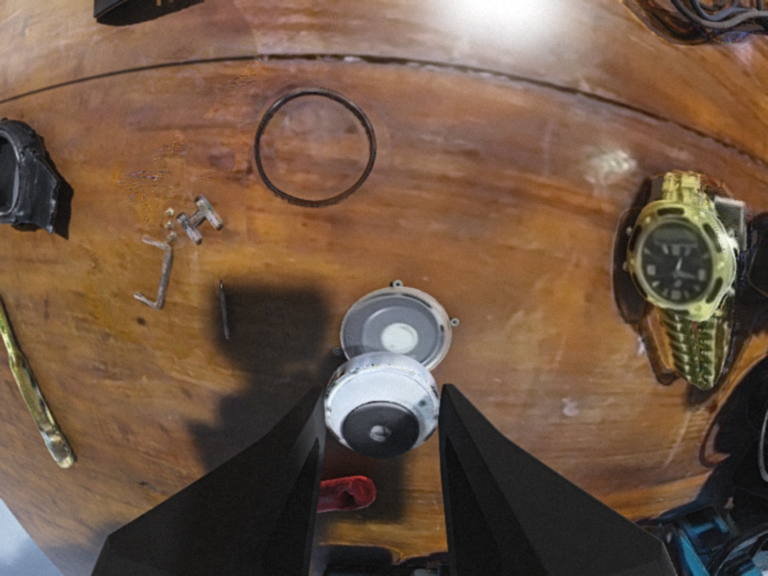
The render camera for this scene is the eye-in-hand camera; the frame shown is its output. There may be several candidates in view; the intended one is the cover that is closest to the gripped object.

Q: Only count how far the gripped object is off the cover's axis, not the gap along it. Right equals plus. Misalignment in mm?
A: -5.4 mm
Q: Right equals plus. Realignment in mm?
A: 5.4 mm
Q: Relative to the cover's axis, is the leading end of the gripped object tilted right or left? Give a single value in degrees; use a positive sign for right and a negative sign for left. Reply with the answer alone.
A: -1
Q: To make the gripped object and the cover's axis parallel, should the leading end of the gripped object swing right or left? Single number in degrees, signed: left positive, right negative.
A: -1
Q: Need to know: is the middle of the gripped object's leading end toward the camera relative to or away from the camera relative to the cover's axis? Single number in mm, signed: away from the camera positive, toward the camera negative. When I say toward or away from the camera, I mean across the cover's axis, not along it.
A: 2.6
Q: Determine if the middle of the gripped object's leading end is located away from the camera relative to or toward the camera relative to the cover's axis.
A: away
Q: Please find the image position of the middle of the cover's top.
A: (398, 341)
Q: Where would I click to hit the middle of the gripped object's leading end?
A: (382, 400)
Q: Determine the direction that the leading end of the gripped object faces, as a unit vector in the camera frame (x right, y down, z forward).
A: [0.00, -0.34, 0.94]
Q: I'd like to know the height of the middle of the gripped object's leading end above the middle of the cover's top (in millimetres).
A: 32.6 mm
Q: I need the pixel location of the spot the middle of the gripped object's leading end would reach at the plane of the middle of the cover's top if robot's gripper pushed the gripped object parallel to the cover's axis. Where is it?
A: (384, 347)
